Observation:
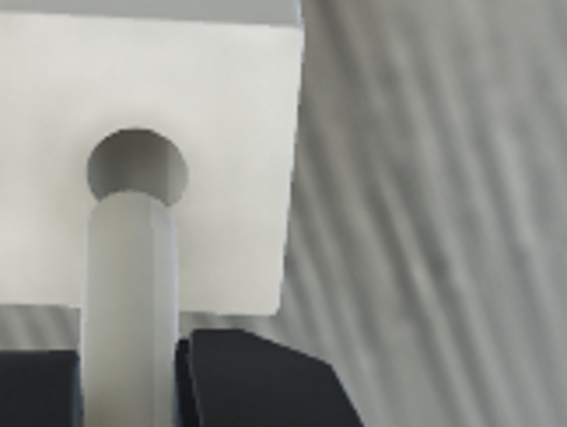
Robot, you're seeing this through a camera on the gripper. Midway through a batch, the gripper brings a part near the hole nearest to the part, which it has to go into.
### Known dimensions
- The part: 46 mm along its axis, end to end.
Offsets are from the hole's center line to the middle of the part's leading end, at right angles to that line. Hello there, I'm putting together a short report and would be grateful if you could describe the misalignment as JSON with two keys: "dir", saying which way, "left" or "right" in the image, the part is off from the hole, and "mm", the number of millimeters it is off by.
{"dir": "left", "mm": 0.7}
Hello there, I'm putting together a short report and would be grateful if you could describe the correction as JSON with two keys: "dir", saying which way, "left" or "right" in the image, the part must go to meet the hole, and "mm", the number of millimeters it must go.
{"dir": "right", "mm": 0.7}
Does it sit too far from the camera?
Yes.
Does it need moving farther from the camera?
No.
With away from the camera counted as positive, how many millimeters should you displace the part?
-4.7 mm
